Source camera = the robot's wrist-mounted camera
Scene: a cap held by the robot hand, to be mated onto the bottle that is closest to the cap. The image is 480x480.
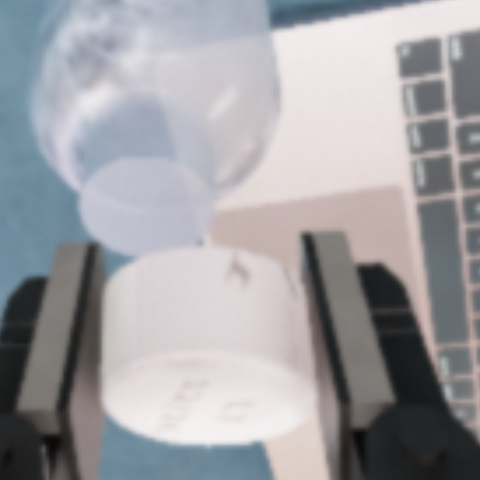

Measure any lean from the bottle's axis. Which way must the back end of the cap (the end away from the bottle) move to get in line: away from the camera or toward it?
Toward it
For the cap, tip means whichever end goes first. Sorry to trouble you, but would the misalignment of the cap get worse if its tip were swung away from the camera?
No
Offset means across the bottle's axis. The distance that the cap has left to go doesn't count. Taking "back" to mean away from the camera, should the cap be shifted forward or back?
back
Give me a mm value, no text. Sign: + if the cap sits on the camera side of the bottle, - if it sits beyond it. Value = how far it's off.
5.9
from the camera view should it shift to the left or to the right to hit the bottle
to the left
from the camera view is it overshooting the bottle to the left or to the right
to the right
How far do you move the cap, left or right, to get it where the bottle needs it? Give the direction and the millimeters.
10.2 mm left
